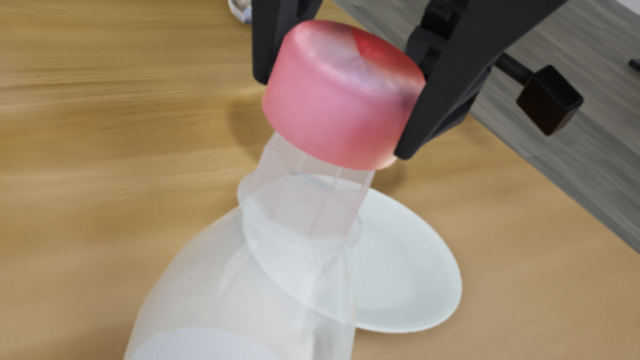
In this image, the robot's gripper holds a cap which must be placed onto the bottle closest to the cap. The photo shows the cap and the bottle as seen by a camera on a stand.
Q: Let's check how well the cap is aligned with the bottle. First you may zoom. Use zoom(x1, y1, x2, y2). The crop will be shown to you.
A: zoom(160, 0, 430, 270)
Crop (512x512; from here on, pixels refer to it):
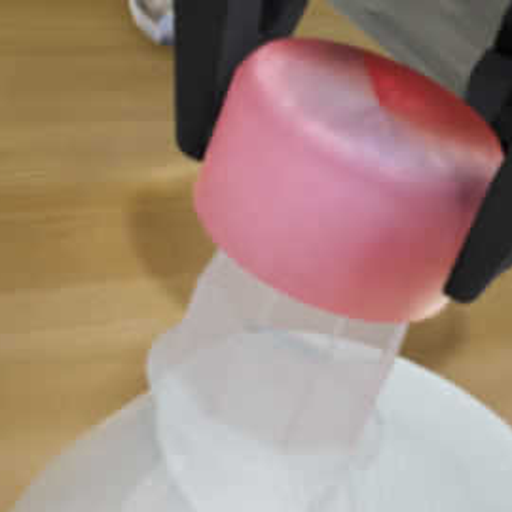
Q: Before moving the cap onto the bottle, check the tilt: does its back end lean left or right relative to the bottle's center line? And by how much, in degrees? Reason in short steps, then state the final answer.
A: Leading end at (325,235)
10 mm back along its center line: (357,161)
If it were straight, that would be at (356,160)
The difference has a component of 1.7 px right
At about 9.02 px/mm, that's 1.7 / 9.02 = 0.2 mm
Its back end leans asin(0.2 / 10) = 1° that way, so its leading end points left
=> right, 1°
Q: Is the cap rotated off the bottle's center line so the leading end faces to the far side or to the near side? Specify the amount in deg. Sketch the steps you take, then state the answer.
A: If it were straight, the cap would be seen about 63° from end-on
It's seen about 63° from end-on
Its back end leans 63 - 63 = 0°
=> 0°
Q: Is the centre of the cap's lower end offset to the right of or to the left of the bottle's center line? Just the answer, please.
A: left
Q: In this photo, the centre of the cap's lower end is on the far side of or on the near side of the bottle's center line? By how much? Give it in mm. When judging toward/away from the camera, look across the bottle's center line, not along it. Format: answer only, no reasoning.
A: near side, 4.6 mm
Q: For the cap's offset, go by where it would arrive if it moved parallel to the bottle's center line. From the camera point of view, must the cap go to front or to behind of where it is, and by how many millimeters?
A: To behind, 4.6 mm
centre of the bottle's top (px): (305,300)
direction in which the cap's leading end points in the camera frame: [-0.35, 0.78, 0.52]
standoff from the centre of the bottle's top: 11.7 mm
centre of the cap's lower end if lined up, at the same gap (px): (338,221)
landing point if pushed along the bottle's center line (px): (291,315)
